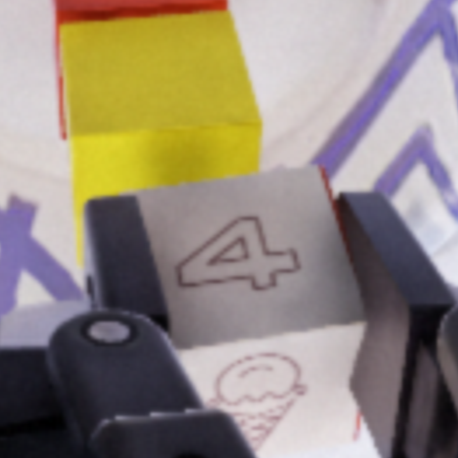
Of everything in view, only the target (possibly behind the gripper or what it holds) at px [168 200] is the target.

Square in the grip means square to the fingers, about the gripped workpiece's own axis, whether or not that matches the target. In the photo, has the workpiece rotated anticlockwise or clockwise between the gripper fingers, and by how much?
It has rotated 7.7° anticlockwise between the fingers.
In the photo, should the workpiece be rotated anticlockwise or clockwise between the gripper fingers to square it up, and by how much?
It should be rotated 7.7° clockwise between the fingers.
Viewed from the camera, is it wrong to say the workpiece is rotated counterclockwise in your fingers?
No
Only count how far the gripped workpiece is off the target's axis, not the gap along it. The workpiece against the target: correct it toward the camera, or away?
away
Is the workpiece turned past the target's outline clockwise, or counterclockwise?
counterclockwise
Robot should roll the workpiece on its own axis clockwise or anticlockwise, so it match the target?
clockwise
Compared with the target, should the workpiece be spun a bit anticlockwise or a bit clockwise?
clockwise
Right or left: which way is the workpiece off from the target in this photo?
It's off to the right.
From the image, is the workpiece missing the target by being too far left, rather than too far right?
No
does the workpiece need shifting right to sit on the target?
no
